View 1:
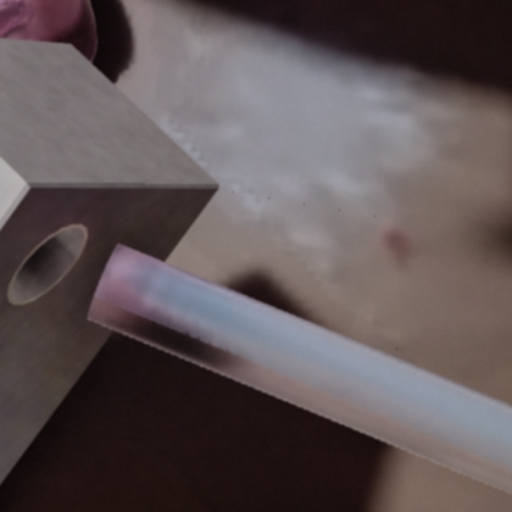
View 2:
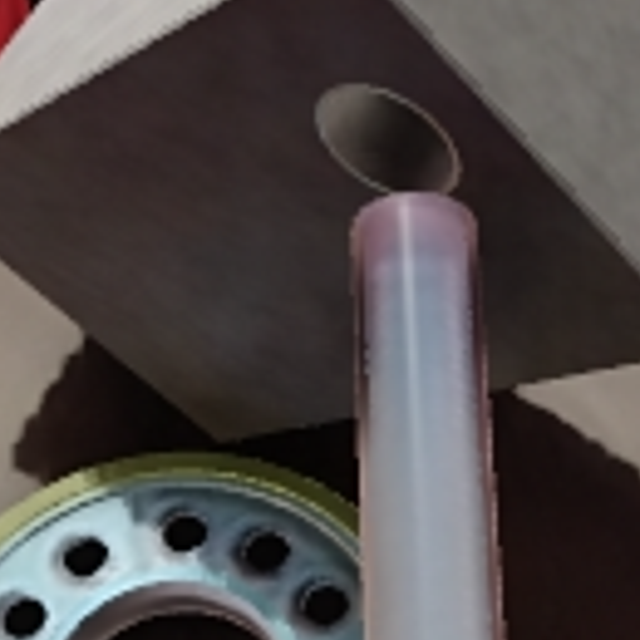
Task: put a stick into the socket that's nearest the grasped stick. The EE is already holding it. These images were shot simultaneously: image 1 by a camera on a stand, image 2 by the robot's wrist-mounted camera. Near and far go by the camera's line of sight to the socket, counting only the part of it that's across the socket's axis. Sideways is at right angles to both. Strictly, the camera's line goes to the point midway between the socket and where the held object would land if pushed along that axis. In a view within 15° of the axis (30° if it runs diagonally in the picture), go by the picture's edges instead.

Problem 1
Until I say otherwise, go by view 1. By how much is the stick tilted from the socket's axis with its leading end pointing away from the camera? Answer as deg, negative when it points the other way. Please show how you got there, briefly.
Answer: If it were straight, the stick would be seen about 69° from end-on
It's seen about 85° from end-on
Its rear end leans 85 - 69 = 16° farther from the camera, so its leading end points closer to the camera
So: -16
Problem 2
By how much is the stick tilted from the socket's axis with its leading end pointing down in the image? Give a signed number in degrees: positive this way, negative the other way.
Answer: 22
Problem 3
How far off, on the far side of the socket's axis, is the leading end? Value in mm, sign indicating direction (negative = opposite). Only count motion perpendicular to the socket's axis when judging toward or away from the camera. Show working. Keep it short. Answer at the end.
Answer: View 1: leading end at (103, 281), socket at (47, 264)
View 2: leading end at (414, 227), socket at (387, 144)
Let g be the gap along the axis, d the offset away from view 1's camera, and s the offset downward in view 1
s ≈ -3.2 mm
In view 1 it looks 6.2 mm out along the axis: 0.92 g + 0.38 d = 6.2
In view 2 it looks 5.1 mm across the axis (right is positive): 0.7 d - 0.71 s = 5.1
Solving: g = 5.1 mm, d = 4.0 mm
So: 4.0
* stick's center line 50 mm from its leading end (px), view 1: (486, 439)
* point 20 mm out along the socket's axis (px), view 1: (159, 374)
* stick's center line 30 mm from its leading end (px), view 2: (431, 579)
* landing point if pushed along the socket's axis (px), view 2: (439, 181)
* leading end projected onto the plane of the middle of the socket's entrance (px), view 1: (75, 254)
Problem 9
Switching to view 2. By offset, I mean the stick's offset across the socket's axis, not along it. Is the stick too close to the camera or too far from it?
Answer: Too far
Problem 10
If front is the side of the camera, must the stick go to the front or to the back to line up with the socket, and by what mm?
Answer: To the front, 0.7 mm.
